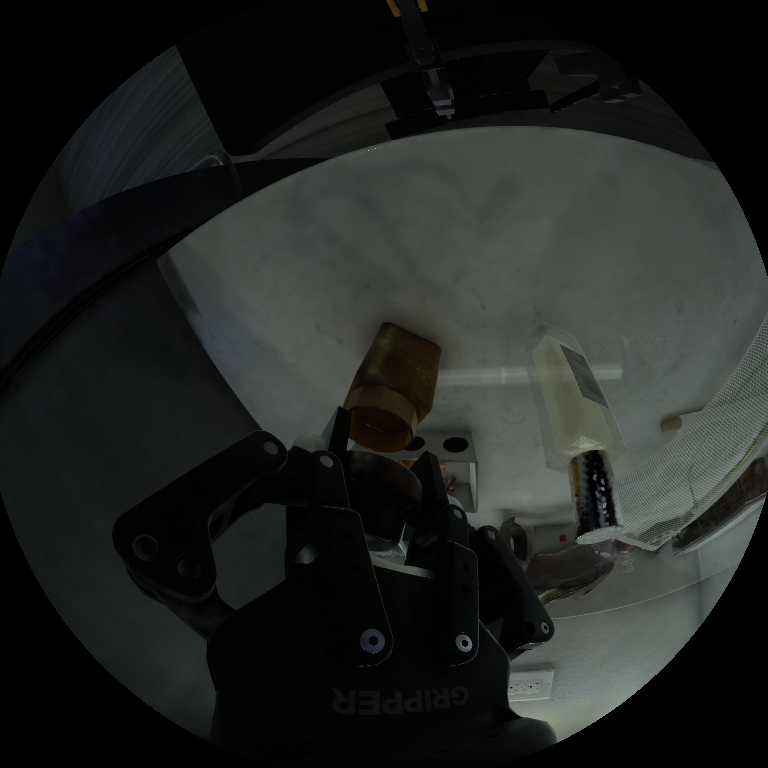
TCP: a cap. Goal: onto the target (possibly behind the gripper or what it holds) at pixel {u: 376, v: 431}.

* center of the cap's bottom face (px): (373, 477)
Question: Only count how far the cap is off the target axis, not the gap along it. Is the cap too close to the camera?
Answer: No.
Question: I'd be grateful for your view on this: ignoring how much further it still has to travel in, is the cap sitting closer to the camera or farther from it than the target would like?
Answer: farther
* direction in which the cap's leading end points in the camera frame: [0.22, -0.61, 0.76]
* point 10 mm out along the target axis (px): (371, 447)
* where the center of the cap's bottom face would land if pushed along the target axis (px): (385, 436)
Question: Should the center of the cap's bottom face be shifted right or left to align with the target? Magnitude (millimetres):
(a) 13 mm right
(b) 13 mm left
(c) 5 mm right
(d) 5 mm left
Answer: d
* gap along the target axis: 24 mm
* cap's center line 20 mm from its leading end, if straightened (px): (362, 517)
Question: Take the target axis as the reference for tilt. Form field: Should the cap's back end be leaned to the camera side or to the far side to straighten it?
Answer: The back end should be leaned 5° to the far side.
